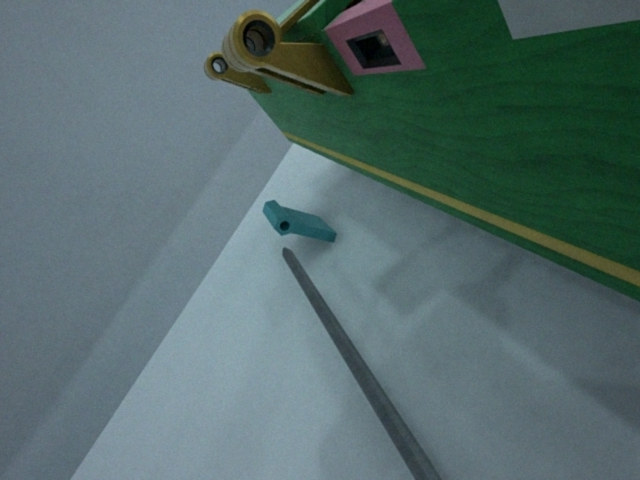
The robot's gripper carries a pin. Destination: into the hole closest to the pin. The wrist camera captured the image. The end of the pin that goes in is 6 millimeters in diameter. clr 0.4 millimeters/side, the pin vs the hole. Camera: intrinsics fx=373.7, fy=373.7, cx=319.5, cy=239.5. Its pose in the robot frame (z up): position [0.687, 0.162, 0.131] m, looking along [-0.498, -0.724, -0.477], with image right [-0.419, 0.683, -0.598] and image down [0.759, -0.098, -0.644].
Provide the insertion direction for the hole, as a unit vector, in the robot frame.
[-0.57, -0.82, 0.00]
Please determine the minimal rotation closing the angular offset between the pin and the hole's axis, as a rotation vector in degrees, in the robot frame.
[2, -2, 1]
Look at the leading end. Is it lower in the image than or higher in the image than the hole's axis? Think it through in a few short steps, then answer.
Leading end at (284, 249), hole at (284, 225)
Gap along the axis ≈ 33.9 mm
Pushed straight in, it lands at (271, 229)
Its miss has a component of 2.1 px toward the bottom of the picture
Scale that way ≈ 1.45 px/mm
Offset = 2.1 / 1.45 = 1.4 mm
Final answer: lower
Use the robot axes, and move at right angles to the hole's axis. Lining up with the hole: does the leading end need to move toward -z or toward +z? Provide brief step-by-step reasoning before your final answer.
Move to the right ≈ 8.7 mm, along [-0.64, 0.44, -0.63]
Move toward the bottom of the picture ≈ -1.5 mm, along [0.52, -0.36, -0.77]
z: 8.7 × -0.63 + -1.5 × -0.77 = -4.3 mm
Final answer: -z
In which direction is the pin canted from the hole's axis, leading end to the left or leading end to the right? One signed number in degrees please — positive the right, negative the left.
-1
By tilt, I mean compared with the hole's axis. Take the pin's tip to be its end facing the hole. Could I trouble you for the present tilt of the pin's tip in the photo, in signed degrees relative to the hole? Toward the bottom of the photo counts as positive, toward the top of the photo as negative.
-3°
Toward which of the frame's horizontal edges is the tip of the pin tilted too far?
Toward the top edge
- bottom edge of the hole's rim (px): (284, 230)
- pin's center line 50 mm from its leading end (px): (313, 294)
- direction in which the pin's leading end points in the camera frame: [-0.34, -0.39, 0.85]
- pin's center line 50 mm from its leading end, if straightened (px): (311, 290)
